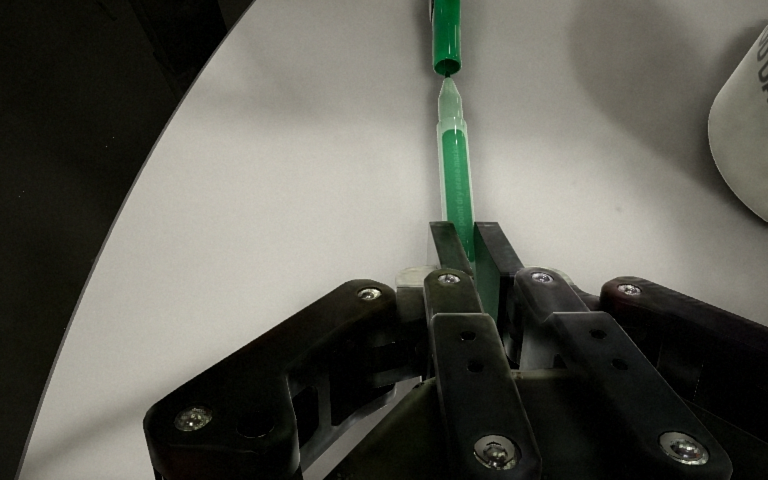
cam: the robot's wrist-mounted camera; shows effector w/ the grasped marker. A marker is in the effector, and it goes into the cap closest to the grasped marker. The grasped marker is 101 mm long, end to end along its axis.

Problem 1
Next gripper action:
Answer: Swing the marker's back end 3.2° away from the camera, pivoting on its leading end. Then guide it straight in.
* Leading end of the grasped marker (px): [447, 69]
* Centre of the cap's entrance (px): [447, 67]
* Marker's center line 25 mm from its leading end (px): [451, 125]
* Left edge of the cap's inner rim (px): [434, 68]
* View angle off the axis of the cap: 52.1°
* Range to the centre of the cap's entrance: 21.5 cm
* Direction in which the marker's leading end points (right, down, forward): [-0.01, -0.91, 0.41]

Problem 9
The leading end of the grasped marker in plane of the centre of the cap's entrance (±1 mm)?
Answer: Yes
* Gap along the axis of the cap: 0 mm
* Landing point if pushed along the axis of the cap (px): [447, 68]
